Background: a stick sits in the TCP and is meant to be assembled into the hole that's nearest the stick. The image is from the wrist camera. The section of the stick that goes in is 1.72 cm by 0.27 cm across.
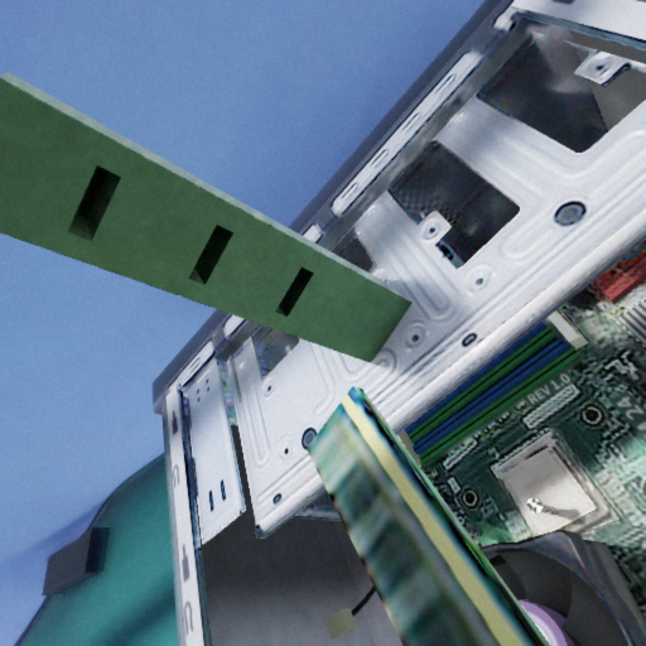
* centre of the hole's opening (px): (210, 255)
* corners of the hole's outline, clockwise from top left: (216, 224), (233, 232), (205, 285), (188, 278)
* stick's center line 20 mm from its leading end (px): (383, 500)
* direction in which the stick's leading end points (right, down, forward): [-0.40, -0.52, 0.76]
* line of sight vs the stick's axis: 52.1 degrees
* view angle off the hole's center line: 25.8 degrees
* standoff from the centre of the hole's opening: 83.1 mm
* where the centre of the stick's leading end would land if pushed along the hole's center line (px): (217, 265)
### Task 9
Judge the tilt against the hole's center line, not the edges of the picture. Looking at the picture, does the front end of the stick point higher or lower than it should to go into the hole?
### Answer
higher
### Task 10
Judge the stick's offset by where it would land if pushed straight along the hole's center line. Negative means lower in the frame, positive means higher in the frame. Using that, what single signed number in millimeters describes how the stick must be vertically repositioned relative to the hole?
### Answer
+3.9 mm
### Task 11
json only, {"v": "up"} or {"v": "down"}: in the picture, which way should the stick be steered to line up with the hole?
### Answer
{"v": "up"}
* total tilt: 4.5 degrees
